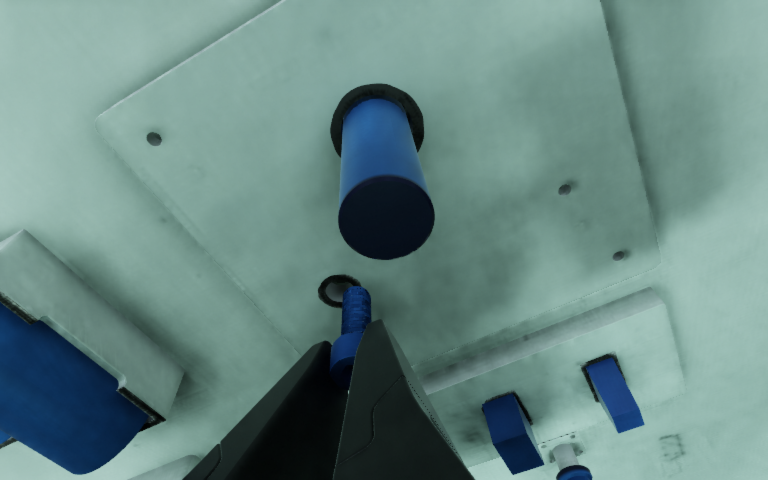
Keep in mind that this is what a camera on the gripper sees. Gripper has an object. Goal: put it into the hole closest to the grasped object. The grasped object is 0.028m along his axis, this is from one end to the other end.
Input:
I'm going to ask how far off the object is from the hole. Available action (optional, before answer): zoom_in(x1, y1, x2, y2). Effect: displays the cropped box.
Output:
zoom_in(280, 260, 410, 390)
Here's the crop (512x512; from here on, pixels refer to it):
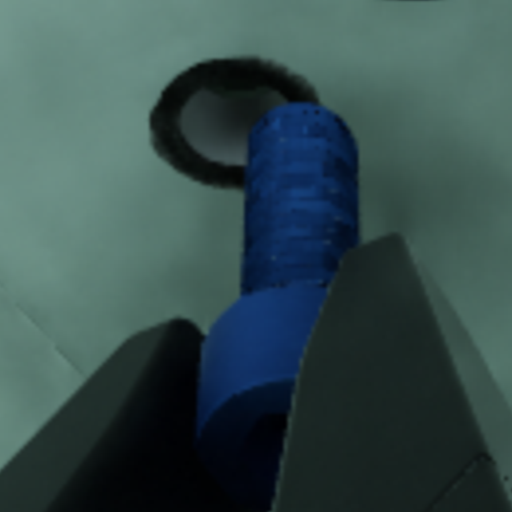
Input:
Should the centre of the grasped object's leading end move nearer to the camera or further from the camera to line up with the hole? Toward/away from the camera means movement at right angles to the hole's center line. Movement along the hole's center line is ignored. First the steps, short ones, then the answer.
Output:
Leading end at (302, 145), hole at (237, 126)
Gap along the axis ≈ 4.6 mm
Pushed straight in, it lands at (302, 105)
Its miss has a component of 21.2 px nearer to the camera
Scale that way ≈ 10.62 px/mm
Offset = 21.2 / 10.62 = 2.0 mm
Final answer: Further
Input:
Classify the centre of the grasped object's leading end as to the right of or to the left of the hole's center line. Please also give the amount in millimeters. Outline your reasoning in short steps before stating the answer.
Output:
Leading end at (302, 145), hole at (237, 126)
Gap along the axis ≈ 4.6 mm
Pushed straight in, it lands at (302, 105)
Its miss has a component of 64.1 px to the right
Scale that way ≈ 13.59 px/mm
Offset = 64.1 / 13.59 = 4.7 mm
Final answer: 4.7 mm right
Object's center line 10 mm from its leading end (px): (301, 242)
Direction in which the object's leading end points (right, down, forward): [-0.04, -0.55, 0.83]
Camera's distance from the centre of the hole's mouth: 14.0 cm
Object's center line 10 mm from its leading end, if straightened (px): (303, 241)
